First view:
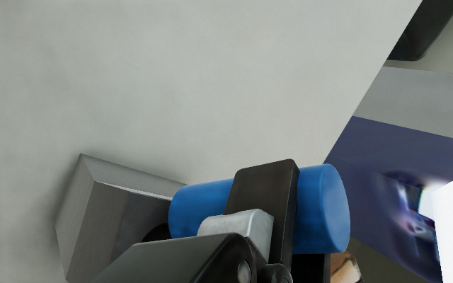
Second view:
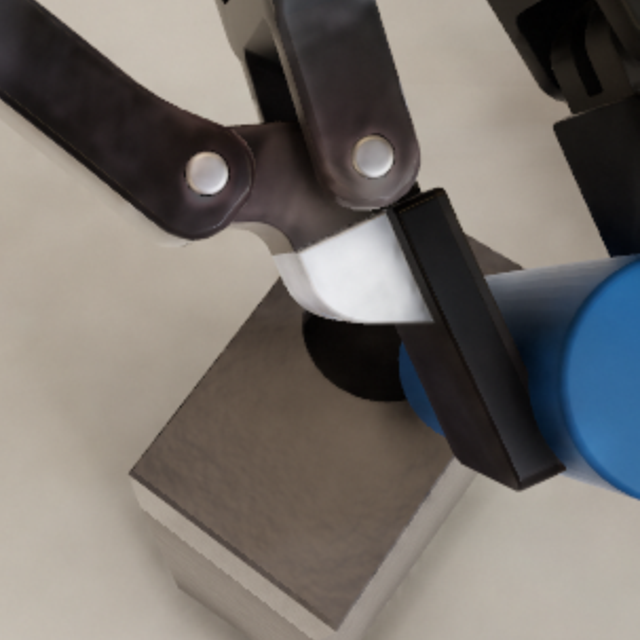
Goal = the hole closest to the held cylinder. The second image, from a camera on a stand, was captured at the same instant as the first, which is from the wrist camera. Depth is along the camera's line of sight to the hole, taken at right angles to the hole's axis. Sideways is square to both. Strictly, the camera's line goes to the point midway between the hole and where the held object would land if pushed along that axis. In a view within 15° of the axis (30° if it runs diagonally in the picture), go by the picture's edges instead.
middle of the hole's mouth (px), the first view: [167, 257]
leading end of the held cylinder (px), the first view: [191, 220]
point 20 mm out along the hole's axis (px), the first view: [195, 271]
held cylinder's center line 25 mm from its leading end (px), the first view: [243, 215]
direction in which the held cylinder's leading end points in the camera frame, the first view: [-0.84, 0.18, 0.52]
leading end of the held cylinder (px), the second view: [480, 361]
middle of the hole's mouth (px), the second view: [383, 324]
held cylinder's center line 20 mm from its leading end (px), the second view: [531, 365]
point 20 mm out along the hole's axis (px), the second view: [403, 282]
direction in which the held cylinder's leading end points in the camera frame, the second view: [0.01, 0.02, 1.00]
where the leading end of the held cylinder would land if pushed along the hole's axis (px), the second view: [467, 377]
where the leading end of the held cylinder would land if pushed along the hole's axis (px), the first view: [178, 215]
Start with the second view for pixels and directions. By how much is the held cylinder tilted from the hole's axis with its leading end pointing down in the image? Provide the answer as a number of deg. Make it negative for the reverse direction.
-20
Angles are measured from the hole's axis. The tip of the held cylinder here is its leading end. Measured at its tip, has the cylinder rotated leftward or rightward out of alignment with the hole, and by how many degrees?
Leftward, 5°
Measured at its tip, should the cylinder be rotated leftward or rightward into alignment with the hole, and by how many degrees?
Rightward, 5°
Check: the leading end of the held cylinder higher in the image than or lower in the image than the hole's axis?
lower
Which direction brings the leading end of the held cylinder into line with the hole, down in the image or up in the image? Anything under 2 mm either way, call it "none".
up
